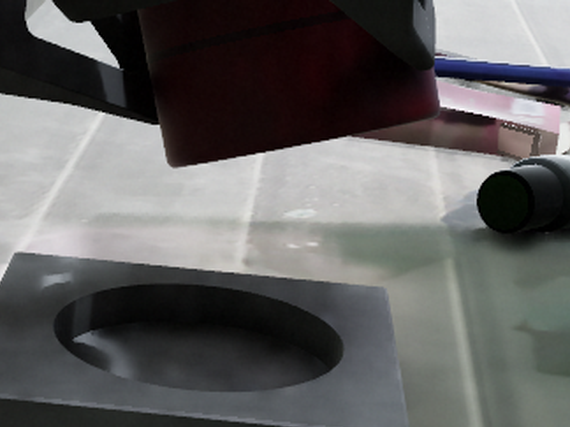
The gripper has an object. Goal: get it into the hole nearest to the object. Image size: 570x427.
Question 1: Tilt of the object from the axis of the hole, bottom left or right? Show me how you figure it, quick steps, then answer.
Bottom at (304, 143)
30 mm back along its center line: (281, 17)
If it were straight, that would be at (318, 17)
The difference has a component of 36.5 px left
At about 4.28 px/mm, that's 36.5 / 4.28 = 8.5 mm
Its upper end leans asin(8.5 / 30) = 16° that way, so its bottom points right
Answer: right
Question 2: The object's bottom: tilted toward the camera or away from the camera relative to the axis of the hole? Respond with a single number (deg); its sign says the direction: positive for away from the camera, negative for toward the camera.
-14
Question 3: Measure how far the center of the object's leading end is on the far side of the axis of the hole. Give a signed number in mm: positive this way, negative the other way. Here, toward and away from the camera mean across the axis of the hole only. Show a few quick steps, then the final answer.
Bottom at (304, 143), hole at (198, 333)
Gap along the axis ≈ 40.8 mm
Pushed straight in, it lands at (286, 303)
Its miss has a component of 39.0 px away from the camera
Scale that way ≈ 1.46 px/mm
Offset = 39.0 / 1.46 = 26.7 mm
Answer: +26.7
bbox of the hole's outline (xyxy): [53, 283, 343, 392]
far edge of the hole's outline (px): (207, 285)
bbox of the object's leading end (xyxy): [169, 116, 441, 169]
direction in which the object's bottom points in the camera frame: [0.19, 0.98, 0.11]
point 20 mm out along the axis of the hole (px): (206, 252)
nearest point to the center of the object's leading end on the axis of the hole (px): (214, 164)
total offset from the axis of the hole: 33.4 mm
